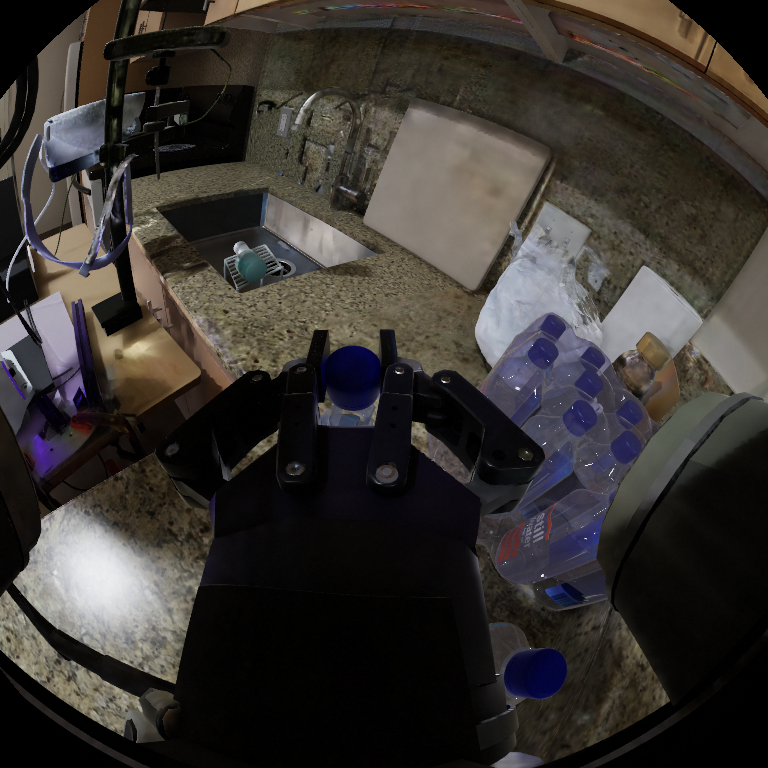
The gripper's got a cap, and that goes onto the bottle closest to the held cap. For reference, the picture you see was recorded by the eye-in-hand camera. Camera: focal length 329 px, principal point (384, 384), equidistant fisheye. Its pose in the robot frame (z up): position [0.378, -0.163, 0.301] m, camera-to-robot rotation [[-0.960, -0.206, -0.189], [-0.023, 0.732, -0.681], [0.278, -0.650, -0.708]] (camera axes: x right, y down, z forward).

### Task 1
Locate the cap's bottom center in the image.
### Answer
(353, 387)
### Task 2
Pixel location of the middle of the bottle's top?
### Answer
(355, 404)
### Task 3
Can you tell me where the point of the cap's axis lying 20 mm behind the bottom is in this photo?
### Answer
(352, 365)
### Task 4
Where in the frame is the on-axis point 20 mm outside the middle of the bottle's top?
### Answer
(363, 381)
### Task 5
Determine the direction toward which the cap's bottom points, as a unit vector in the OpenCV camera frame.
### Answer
[-0.07, 0.55, 0.83]
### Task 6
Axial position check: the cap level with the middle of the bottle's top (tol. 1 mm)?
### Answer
No
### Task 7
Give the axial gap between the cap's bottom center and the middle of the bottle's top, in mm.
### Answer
12 mm
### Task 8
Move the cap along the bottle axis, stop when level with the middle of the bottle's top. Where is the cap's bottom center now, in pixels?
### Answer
(348, 401)
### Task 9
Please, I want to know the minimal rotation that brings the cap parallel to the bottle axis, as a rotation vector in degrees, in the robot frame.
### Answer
[9, -12, 0]
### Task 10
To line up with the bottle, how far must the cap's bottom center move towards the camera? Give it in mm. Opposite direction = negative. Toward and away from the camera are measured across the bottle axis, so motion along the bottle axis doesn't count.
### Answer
1
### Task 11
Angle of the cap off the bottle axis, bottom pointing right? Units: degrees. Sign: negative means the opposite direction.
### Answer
10
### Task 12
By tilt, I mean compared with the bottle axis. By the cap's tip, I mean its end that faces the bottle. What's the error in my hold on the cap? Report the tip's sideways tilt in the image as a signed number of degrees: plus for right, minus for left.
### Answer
10°
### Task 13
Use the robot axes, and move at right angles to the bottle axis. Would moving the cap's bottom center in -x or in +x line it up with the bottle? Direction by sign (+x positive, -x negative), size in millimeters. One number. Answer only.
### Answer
-4
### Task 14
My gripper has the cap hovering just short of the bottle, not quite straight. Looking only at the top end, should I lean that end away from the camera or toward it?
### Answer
Away from the camera.
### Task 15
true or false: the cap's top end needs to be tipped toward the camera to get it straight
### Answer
false
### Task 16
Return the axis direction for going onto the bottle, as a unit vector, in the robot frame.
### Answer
[0.00, 0.00, -1.00]
